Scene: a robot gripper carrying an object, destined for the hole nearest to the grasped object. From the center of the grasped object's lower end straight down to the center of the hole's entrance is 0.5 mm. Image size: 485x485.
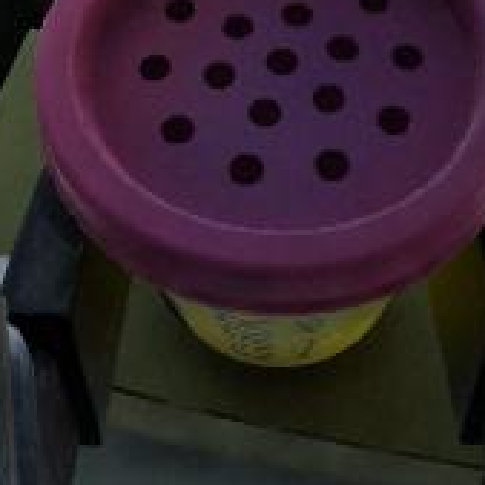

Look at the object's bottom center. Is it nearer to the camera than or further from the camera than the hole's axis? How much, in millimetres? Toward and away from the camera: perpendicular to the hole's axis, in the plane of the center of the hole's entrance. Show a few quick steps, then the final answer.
Bottom at (280,256), hole at (278,229)
Gap along the axis ≈ 0.5 mm
Pushed straight in, it lands at (280,257)
Its miss has a component of 27.9 px nearer to the camera
Scale that way ≈ 5.72 px/mm
Offset = 27.9 / 5.72 = 4.9 mm
Answer: 4.9 mm nearer
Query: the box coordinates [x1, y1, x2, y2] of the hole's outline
[145, 115, 411, 360]
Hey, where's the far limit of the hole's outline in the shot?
(280,115)
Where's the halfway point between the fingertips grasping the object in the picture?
(277,159)
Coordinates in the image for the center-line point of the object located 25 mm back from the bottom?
(281,181)
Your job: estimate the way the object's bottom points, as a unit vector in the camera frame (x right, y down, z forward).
[0.04, 0.49, 0.87]
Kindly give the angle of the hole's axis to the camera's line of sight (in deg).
24
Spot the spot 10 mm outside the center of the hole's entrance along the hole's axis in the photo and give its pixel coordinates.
(278,202)
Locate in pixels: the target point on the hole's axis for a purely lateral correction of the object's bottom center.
(278,228)
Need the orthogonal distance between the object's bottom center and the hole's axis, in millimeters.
4.9
